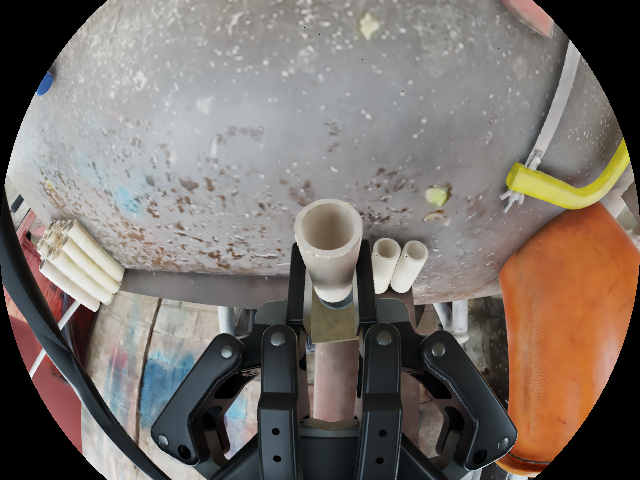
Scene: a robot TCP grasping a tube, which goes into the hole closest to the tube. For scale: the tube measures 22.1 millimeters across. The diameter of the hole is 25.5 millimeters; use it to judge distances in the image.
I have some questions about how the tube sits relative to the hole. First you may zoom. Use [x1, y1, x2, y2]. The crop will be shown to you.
[270, 180, 420, 330]
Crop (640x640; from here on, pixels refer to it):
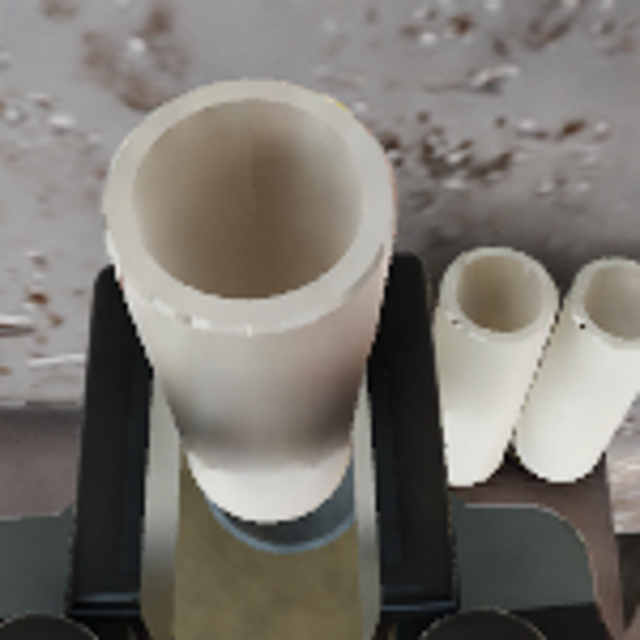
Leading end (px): [269, 442]
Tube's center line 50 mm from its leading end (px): [255, 278]

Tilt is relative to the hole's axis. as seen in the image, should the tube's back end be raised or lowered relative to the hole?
it should be lowered.
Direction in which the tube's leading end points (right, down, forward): [0.08, 0.47, 0.88]
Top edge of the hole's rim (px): [285, 388]
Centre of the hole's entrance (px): [287, 465]
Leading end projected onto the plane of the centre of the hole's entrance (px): [273, 469]
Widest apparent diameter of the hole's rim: 161 px
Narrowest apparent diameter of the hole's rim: 156 px

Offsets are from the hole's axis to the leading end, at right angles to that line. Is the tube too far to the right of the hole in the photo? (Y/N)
N
